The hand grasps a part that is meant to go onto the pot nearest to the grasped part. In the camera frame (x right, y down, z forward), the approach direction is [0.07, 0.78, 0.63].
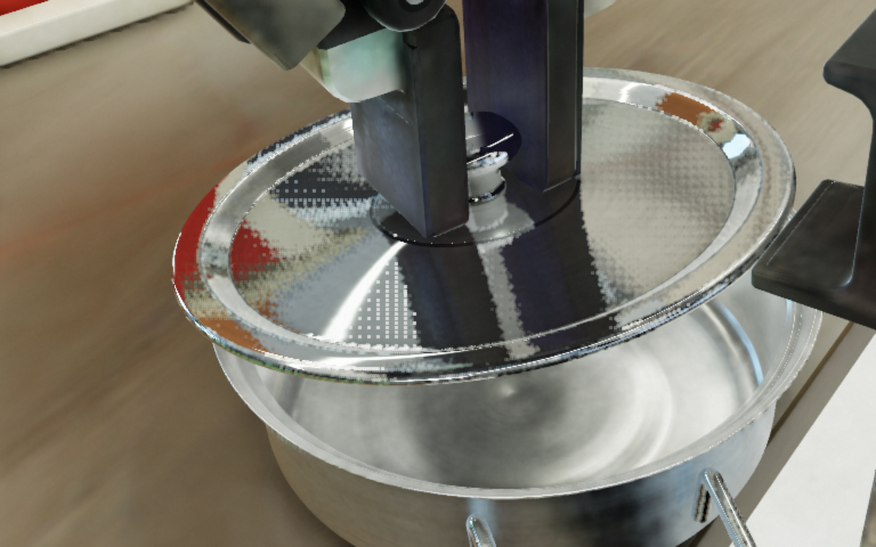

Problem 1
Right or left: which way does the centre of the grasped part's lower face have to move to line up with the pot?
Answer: right

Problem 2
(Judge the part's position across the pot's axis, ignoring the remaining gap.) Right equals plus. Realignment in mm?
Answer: 4.8 mm

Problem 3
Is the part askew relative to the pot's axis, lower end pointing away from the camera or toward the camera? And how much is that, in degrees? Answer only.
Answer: 8 degrees toward

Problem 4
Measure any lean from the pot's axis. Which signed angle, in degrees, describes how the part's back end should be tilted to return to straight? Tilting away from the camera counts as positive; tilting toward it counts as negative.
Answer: -8°

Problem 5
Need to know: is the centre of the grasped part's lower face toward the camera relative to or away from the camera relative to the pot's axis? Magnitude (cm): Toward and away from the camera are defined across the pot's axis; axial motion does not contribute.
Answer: 0.21 cm away

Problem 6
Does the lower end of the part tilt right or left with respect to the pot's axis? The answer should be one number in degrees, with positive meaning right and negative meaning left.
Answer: 6

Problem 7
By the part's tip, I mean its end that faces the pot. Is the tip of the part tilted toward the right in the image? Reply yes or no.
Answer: yes
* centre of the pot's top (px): [510, 266]
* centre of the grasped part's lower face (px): [477, 207]
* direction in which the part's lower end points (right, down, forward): [0.18, 0.85, 0.50]
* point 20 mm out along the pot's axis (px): [505, 165]
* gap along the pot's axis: 1.08 cm
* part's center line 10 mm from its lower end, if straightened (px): [473, 154]
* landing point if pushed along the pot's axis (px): [480, 260]
